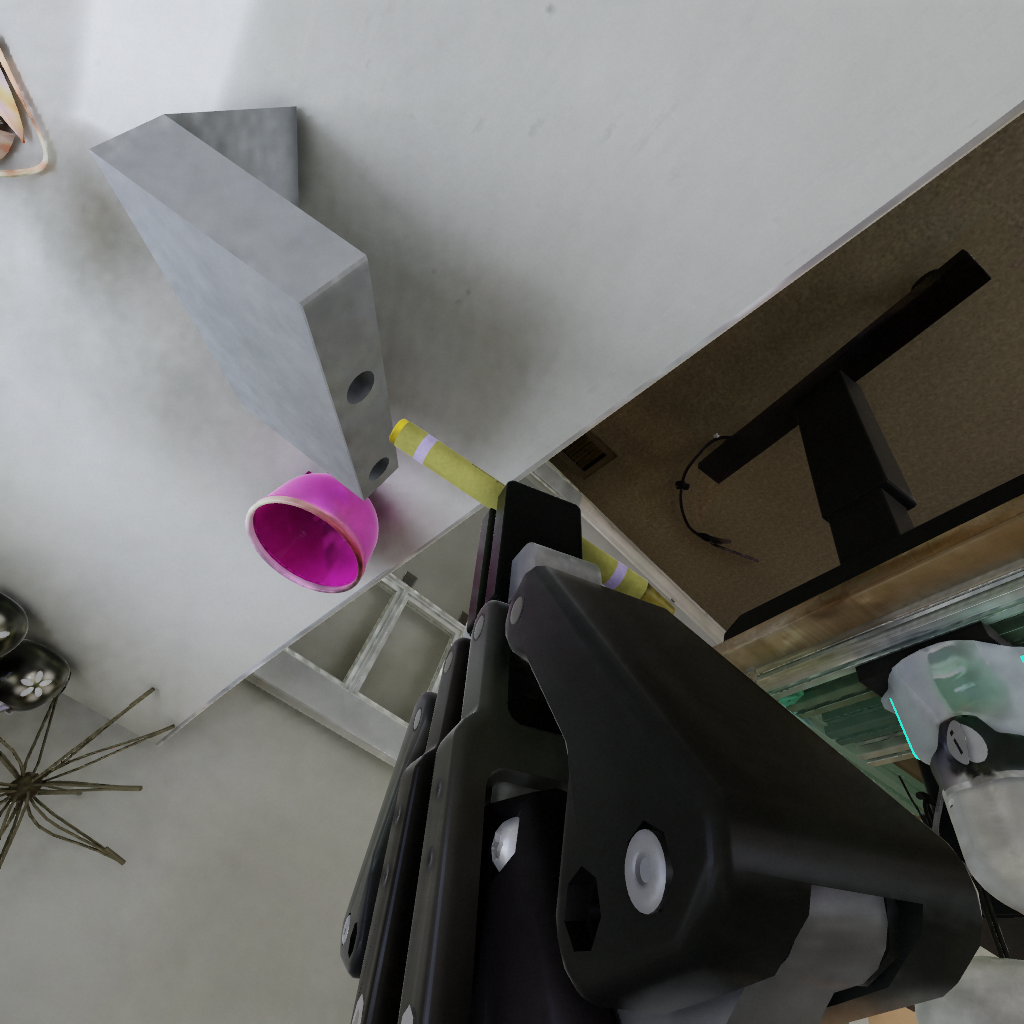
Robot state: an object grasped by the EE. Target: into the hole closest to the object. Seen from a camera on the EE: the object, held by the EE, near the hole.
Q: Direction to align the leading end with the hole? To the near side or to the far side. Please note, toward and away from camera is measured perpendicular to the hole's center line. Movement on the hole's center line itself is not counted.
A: near side

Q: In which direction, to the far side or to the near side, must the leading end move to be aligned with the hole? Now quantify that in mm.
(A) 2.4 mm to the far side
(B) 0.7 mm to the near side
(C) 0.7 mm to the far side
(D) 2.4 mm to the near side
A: D

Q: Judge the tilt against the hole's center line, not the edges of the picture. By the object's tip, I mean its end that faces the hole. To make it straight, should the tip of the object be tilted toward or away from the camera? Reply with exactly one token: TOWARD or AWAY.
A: AWAY

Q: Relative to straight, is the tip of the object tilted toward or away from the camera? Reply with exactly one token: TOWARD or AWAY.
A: TOWARD

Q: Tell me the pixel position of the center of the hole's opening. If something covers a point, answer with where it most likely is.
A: [360, 387]

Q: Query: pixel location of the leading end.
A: [396, 429]

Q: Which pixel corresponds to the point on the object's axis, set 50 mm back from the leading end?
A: [549, 531]

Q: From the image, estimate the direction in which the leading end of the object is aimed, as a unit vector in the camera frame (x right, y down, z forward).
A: [-0.83, -0.56, -0.05]

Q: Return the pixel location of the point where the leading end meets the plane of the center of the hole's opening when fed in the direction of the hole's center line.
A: [357, 400]
